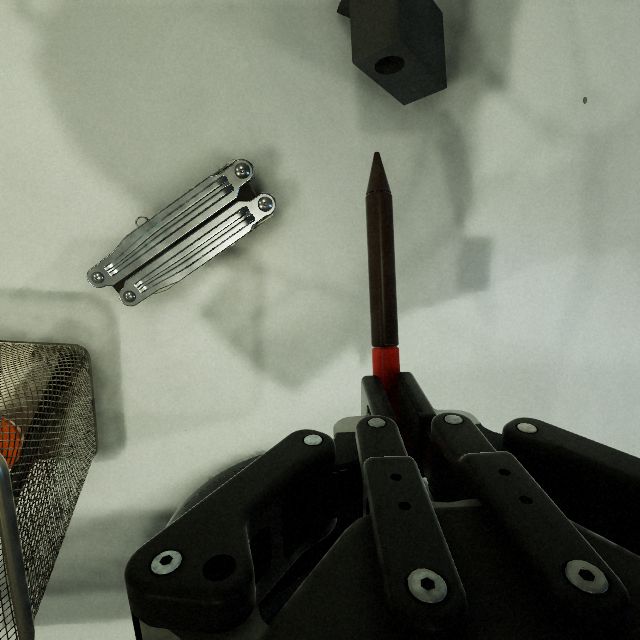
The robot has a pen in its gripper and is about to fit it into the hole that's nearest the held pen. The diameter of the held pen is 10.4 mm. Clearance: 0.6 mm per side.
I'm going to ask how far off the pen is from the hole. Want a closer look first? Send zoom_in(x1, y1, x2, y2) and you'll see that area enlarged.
zoom_in(260, 0, 560, 300)
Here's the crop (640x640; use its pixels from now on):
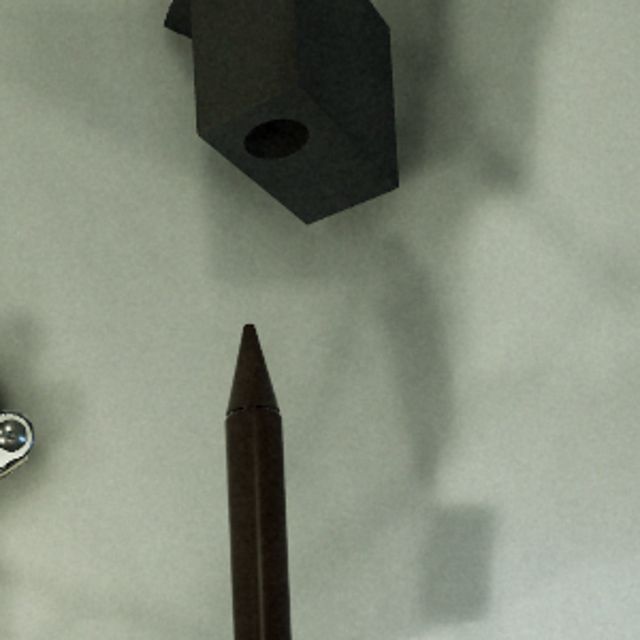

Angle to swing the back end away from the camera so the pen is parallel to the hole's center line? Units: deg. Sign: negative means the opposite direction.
-1

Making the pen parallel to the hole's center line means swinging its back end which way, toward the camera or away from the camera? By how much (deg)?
Toward, 1°

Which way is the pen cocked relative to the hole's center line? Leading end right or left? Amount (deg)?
0°

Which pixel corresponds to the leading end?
(248, 325)

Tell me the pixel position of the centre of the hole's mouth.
(276, 139)

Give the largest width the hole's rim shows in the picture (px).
66 px

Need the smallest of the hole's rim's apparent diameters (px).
38 px

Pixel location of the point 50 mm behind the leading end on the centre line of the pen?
(260, 602)

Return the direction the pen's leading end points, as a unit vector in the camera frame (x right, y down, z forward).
[-0.04, -1.00, 0.02]

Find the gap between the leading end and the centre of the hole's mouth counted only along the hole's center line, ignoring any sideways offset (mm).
34 mm

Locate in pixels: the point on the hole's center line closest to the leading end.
(286, 323)

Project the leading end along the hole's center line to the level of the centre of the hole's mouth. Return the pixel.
(239, 142)

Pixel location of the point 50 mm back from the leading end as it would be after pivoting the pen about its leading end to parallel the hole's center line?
(263, 601)

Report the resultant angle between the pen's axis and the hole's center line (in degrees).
1°
